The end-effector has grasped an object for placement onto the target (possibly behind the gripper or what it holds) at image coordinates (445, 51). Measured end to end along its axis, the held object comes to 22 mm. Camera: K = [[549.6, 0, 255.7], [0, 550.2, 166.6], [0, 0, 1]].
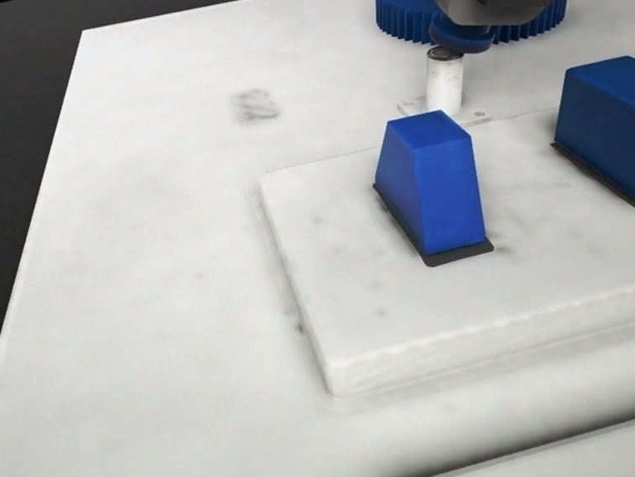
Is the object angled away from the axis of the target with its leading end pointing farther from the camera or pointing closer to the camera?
Farther
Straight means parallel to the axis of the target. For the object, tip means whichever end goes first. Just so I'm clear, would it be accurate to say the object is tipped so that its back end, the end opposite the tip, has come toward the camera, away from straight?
Yes
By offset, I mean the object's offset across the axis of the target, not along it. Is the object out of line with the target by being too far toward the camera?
No
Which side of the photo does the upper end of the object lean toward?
The right.
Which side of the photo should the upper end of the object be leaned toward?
The left.
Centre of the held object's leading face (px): (458, 39)
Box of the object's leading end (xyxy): [427, 25, 490, 54]
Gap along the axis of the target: 2 mm
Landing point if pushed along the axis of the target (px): (458, 48)
